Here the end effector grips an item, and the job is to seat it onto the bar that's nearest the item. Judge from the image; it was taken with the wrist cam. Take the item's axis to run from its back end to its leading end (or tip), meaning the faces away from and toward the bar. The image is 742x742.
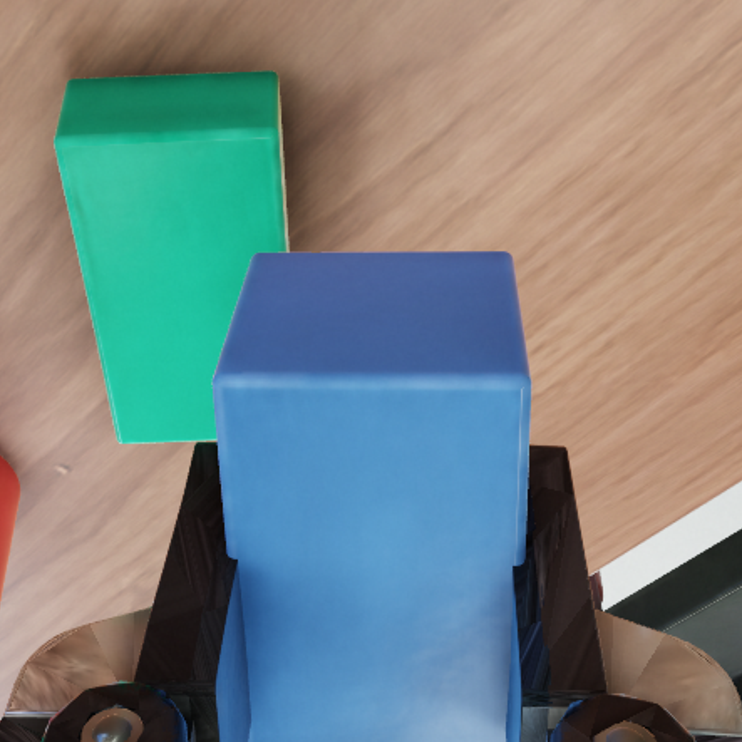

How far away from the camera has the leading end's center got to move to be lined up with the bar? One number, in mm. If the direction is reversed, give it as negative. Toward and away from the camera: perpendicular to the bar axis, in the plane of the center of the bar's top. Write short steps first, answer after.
Leading end at [385, 472], bar at [188, 307]
Gap along the axis ≈ 31.9 mm
Pushed straight on, it lands at [370, 290]
Its miss has a component of 16.2 px toward the camera
Scale that way ≈ 5.08 px/mm
Offset = 16.2 / 5.08 = 3.2 mm
=> 3.2
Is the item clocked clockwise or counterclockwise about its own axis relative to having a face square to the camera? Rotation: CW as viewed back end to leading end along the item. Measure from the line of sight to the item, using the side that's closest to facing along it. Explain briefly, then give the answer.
Across its leading end, its midline runs from [266, 470] to [507, 473]
Square to the camera, that would run from [266, 464] to [506, 479]
So it's rolled about 3° counterclockwise
=> counterclockwise
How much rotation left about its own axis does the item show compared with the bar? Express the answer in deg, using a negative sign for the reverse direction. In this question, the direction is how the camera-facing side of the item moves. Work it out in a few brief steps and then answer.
Across its leading end, its midline runs from [266, 470] to [507, 473]
Matched to the bar, that would run from [266, 469] to [507, 475]
So it's rolled about 1° left
=> 1
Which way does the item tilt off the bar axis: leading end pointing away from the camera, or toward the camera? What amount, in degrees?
17° away
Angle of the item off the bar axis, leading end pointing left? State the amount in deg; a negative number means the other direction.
-6
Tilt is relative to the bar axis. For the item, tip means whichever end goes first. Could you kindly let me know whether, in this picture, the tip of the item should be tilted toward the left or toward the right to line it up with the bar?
The tip should be tilted toward the left.
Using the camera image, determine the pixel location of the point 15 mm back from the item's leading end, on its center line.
[381, 550]
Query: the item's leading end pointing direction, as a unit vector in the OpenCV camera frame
[0.07, -0.42, 0.90]
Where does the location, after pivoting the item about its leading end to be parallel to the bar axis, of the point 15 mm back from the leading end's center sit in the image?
[394, 579]
